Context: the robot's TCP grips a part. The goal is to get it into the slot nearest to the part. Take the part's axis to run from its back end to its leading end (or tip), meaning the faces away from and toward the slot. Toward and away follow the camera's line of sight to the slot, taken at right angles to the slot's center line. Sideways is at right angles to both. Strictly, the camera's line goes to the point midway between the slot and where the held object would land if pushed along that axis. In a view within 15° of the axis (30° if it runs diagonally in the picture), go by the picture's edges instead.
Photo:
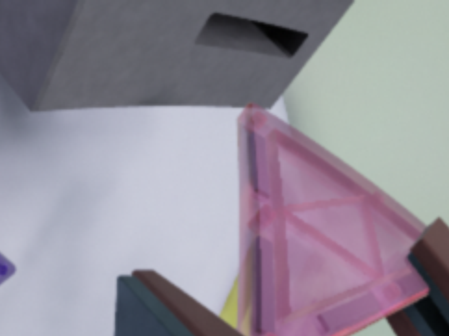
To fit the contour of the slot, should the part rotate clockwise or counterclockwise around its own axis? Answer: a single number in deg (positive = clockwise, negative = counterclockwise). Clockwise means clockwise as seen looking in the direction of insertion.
-1
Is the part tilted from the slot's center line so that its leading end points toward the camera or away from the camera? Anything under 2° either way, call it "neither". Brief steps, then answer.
If it were straight, the part would be seen about 64° from end-on
It's seen about 64° from end-on
Its back end leans 64 - 64 = 0°
=> neither
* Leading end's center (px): [244, 110]
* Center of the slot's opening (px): [256, 37]
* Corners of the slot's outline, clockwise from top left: [212, 12], [309, 34], [291, 58], [192, 44]
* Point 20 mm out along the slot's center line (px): [311, 94]
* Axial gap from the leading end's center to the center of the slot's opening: 16.8 mm
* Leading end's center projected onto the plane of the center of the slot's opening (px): [198, 61]
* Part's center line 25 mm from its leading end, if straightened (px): [315, 197]
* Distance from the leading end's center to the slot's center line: 17.6 mm
